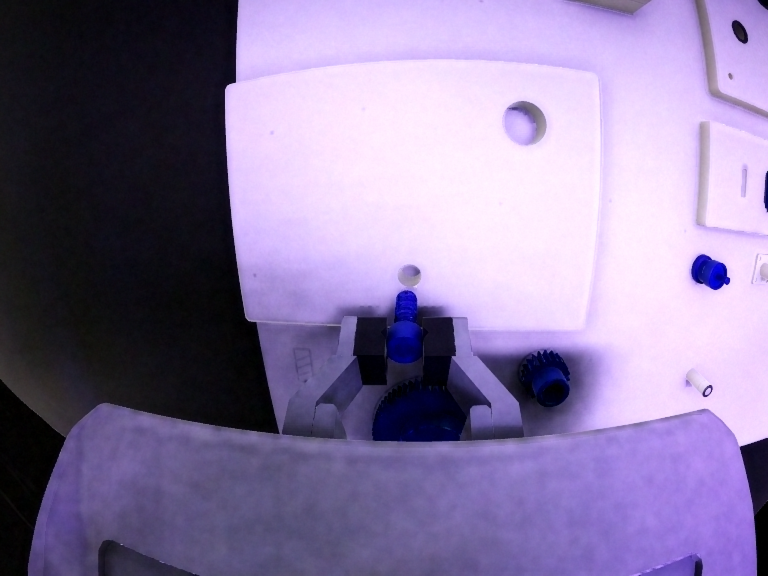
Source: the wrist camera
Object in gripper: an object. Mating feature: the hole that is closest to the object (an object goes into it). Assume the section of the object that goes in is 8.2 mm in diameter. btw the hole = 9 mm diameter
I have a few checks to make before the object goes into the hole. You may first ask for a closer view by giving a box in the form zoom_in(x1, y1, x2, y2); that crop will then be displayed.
zoom_in(330, 250, 460, 380)
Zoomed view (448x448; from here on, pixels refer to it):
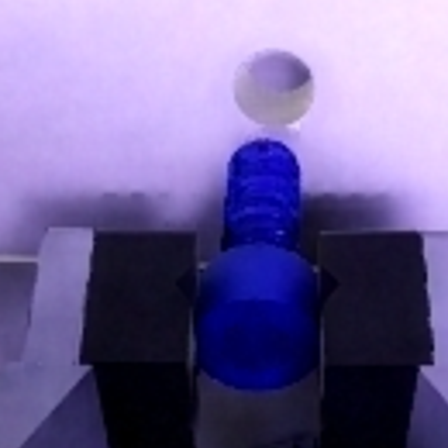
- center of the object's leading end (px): (264, 168)
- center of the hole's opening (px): (273, 89)
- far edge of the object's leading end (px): (257, 196)
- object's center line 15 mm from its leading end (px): (261, 255)
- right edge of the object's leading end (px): (300, 174)
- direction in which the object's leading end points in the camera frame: [0.07, -0.58, 0.81]
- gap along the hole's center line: 2.1 mm
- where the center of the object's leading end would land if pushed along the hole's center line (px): (266, 162)
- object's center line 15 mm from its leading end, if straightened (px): (253, 219)
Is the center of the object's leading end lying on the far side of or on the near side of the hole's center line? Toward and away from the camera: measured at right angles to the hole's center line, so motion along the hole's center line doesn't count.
far side
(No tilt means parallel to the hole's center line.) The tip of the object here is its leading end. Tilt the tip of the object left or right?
Right
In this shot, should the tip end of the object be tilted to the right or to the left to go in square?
It should be tilted to the right.
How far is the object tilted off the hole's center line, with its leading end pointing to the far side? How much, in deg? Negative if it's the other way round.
-16
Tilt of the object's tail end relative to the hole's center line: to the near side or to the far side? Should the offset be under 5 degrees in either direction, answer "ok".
far side
